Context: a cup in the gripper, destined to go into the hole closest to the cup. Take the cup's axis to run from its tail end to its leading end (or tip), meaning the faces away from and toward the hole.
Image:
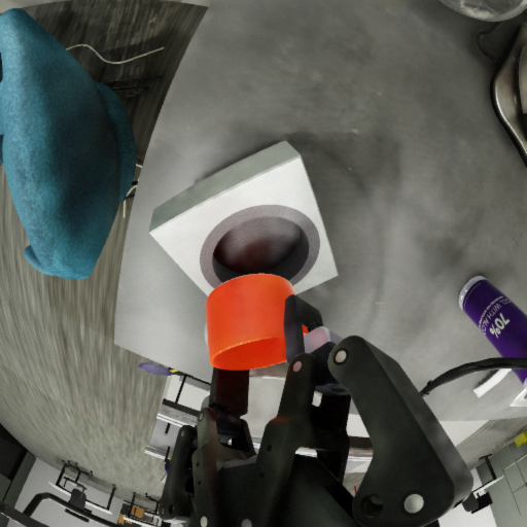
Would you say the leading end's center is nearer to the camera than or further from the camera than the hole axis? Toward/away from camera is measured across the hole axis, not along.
Further
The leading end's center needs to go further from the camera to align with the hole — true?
No
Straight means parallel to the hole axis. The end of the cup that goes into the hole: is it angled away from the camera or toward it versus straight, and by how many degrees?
Toward the camera, 10°
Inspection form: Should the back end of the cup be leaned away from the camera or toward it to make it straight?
The back end should be leaned 10° toward the camera.
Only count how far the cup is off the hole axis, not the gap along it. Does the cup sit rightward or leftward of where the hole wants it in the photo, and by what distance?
Leftward, 12.7 mm
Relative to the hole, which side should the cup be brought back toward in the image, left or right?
Right
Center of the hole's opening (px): (262, 258)
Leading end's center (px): (249, 297)
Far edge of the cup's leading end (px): (256, 314)
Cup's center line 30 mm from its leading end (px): (260, 346)
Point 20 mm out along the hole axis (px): (270, 284)
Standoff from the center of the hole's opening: 12.7 mm
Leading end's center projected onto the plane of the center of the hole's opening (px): (245, 281)
